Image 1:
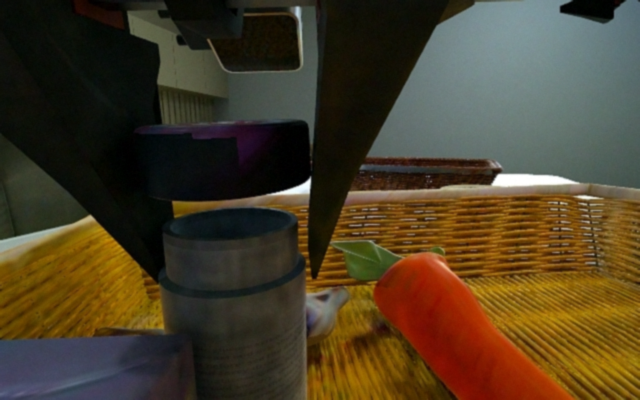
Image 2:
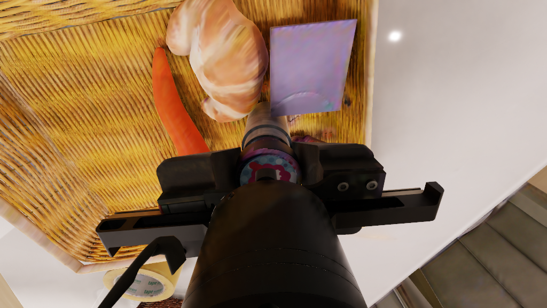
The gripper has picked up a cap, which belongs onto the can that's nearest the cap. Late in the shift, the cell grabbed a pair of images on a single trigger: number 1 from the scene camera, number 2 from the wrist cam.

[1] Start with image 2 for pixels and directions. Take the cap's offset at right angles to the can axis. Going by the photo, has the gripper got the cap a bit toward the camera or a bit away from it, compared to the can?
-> A bit away from the camera, 3.1 mm.
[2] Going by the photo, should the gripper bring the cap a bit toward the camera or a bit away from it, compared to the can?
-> A bit toward the camera, 3.1 mm.
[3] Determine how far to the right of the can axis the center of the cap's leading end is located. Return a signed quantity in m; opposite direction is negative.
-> 0.0007
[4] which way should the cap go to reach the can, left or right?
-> left
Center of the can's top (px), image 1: [233, 220]
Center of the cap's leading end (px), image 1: [232, 179]
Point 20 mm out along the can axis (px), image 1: [229, 155]
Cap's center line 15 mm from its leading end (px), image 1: [226, 130]
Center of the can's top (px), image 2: [266, 156]
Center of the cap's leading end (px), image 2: [267, 168]
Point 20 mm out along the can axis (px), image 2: [266, 171]
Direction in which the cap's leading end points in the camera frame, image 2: [-0.05, -0.45, 0.89]
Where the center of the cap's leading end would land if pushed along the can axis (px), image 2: [267, 159]
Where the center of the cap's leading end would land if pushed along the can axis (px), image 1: [234, 217]
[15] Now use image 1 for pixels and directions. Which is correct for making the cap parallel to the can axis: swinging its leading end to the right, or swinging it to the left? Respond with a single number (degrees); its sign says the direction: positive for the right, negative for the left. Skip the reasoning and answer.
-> -3
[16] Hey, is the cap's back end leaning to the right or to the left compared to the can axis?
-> Left
